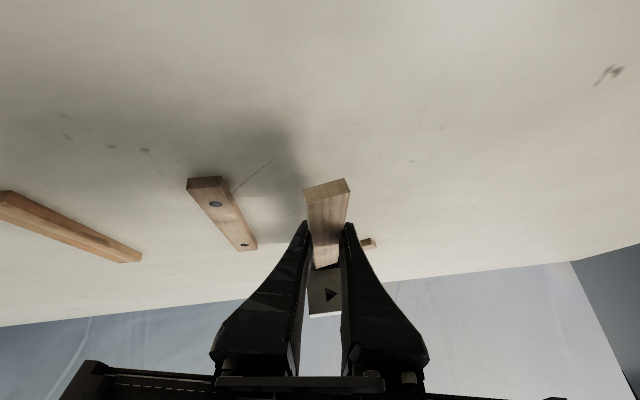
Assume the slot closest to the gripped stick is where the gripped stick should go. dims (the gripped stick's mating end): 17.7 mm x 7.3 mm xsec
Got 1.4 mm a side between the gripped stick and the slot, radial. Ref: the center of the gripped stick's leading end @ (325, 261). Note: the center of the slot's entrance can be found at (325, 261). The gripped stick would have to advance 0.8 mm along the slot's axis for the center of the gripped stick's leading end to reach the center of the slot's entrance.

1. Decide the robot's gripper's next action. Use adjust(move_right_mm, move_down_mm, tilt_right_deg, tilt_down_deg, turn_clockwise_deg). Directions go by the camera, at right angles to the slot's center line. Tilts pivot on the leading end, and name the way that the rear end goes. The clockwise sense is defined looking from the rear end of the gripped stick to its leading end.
adjust(0.4, -0.1, 1, 0, 11)
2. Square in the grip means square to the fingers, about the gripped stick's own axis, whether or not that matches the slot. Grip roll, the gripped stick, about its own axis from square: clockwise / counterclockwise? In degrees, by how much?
counterclockwise, 22 deg
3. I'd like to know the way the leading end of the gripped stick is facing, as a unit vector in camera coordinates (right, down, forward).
[0.01, 0.47, 0.88]
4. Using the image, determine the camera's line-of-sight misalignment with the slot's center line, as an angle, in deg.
14 deg
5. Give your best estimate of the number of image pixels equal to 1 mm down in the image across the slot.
1.3
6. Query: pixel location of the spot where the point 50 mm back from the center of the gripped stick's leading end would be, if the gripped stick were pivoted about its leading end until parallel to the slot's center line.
(327, 240)
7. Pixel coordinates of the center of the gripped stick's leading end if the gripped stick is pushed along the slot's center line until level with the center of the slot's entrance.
(325, 261)
